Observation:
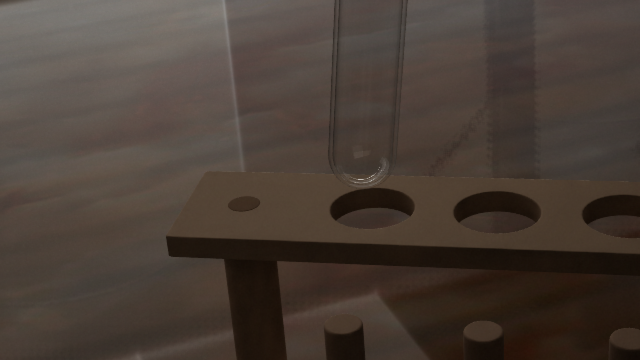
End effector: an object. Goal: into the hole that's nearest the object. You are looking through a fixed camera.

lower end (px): (360, 185)
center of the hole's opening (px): (372, 207)
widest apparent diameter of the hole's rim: 84 px
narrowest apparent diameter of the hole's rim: 40 px
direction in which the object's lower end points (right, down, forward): [-0.04, 0.90, 0.44]
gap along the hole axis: 2.8 mm
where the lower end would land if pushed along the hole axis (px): (361, 196)
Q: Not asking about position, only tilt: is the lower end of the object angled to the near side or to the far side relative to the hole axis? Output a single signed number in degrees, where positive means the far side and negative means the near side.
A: -1
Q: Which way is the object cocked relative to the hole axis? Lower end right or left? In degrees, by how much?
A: 6° left
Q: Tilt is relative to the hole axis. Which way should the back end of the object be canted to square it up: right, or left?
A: It should be canted left.
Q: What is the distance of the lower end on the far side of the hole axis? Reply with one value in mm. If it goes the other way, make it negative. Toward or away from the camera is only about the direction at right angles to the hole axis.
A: 6.1
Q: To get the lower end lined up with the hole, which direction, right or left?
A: right
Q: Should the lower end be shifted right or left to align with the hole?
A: right
